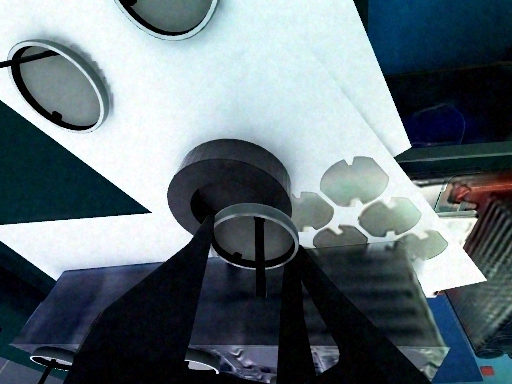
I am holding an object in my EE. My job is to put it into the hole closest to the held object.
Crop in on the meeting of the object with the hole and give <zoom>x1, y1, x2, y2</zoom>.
<zoom>130, 110, 390, 370</zoom>
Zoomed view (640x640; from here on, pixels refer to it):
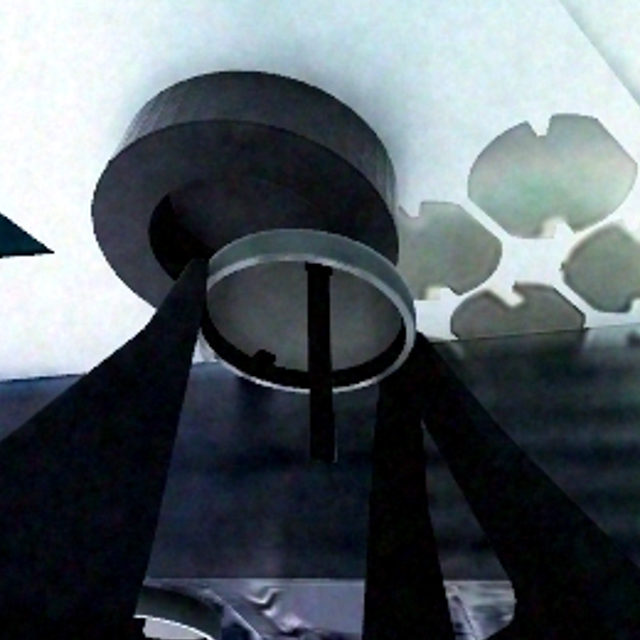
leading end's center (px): (305, 299)
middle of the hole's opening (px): (243, 250)
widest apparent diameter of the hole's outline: 194 px
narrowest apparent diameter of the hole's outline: 132 px
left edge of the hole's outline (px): (148, 232)
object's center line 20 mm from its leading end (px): (295, 377)
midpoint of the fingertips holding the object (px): (301, 315)
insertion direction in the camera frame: [0.10, -0.65, 0.75]
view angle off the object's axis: 50.9 deg
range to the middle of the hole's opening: 16.0 cm
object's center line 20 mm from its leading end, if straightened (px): (295, 377)
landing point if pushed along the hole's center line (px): (314, 230)
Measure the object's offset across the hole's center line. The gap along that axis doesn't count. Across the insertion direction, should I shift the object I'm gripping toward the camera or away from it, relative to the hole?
I should shift it away from the camera.
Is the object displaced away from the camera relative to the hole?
No
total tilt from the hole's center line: 0.4 deg
